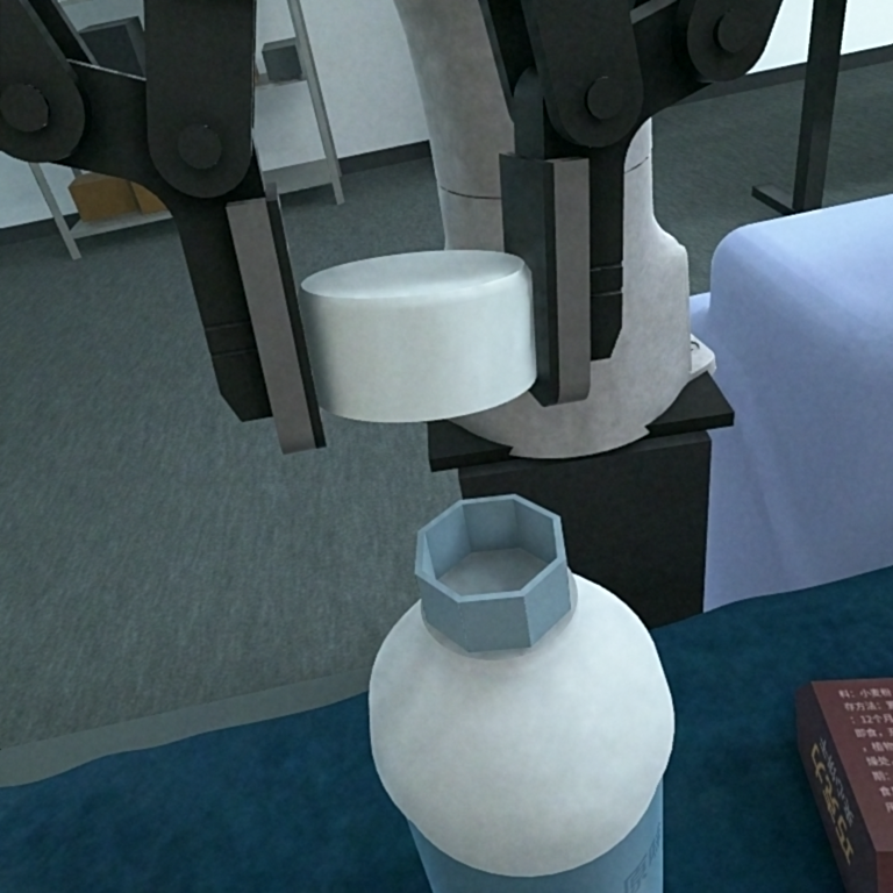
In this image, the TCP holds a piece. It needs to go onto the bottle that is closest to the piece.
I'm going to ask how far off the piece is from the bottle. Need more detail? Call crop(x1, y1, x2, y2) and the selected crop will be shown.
crop(170, 180, 720, 730)
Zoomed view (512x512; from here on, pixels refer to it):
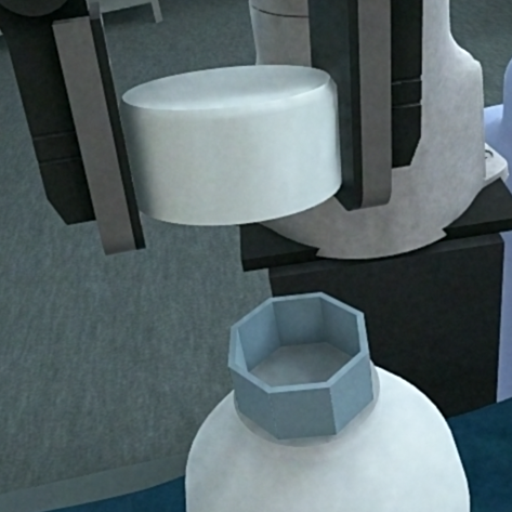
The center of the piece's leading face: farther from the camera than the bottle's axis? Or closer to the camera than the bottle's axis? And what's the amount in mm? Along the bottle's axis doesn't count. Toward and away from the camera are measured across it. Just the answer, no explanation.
1 mm closer
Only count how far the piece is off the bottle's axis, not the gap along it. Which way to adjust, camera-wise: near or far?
Far.
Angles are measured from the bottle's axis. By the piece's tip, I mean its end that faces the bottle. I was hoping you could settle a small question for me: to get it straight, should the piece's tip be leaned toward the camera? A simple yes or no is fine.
No
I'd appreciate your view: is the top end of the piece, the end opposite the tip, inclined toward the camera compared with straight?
No
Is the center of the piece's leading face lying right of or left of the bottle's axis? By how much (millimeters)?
6 mm left
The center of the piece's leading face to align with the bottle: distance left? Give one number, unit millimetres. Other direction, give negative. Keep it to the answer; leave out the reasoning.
-6
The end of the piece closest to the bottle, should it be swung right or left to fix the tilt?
It should be swung right.
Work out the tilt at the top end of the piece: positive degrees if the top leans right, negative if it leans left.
+5°
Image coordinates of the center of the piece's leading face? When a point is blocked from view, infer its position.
(237, 185)
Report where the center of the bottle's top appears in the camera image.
(296, 339)
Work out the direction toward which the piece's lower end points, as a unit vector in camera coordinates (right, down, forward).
[0.09, 0.91, 0.40]
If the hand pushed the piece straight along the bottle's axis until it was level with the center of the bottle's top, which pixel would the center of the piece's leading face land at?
(270, 346)
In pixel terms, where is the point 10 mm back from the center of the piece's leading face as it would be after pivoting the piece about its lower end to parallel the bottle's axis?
(226, 134)
